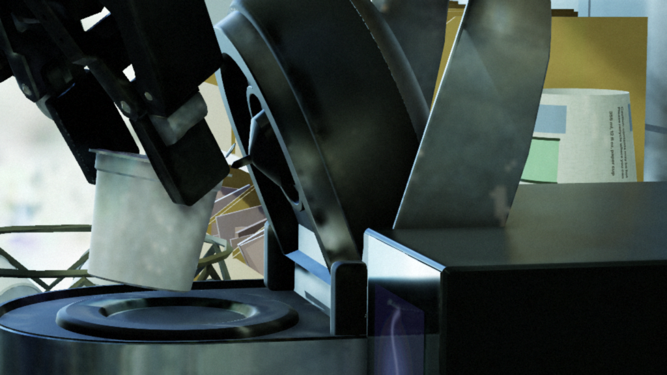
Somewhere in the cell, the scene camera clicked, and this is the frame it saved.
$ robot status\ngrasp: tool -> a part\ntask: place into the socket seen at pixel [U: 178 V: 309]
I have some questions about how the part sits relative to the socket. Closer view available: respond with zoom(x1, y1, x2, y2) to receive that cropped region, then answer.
zoom(0, 15, 360, 375)
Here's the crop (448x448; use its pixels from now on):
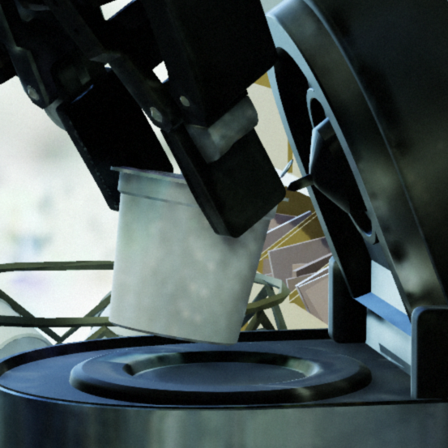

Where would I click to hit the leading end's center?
(172, 334)

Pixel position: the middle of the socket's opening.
(221, 366)

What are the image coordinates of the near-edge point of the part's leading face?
(173, 338)

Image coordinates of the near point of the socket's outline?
(222, 384)

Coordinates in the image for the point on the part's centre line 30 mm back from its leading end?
(191, 230)

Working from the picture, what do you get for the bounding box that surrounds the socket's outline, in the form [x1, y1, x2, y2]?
[125, 350, 317, 384]

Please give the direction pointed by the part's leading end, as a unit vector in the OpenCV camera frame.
[-0.18, 0.98, 0.01]

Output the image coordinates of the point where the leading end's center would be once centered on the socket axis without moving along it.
(221, 337)

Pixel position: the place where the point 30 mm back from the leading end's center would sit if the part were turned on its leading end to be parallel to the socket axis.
(172, 229)

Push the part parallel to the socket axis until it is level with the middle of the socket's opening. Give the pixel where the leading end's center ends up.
(172, 363)

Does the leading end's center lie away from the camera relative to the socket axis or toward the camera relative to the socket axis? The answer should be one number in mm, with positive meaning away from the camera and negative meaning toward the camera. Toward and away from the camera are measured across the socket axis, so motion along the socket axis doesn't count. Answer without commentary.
6.2

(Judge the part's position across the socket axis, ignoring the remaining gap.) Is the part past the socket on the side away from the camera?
Yes

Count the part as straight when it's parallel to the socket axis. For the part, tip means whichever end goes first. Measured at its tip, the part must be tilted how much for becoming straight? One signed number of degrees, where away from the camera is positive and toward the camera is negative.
+5°

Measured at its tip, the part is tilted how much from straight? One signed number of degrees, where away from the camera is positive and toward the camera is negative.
-5°

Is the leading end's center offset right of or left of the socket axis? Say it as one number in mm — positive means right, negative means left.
-13.8

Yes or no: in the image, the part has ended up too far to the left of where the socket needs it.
Yes

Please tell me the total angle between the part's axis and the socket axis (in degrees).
12°
